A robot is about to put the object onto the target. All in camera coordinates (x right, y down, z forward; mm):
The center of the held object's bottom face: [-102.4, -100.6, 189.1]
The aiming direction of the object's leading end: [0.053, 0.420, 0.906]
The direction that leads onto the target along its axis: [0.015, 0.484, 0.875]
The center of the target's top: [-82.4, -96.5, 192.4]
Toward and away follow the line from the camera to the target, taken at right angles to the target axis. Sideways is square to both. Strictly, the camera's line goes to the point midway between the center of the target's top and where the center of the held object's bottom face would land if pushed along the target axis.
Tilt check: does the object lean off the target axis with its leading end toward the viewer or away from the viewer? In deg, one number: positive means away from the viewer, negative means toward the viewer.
+3

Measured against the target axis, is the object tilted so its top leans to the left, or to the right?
Left

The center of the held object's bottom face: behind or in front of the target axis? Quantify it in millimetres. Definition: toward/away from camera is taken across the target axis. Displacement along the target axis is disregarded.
11.1 mm behind

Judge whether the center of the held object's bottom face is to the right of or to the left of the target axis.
Left
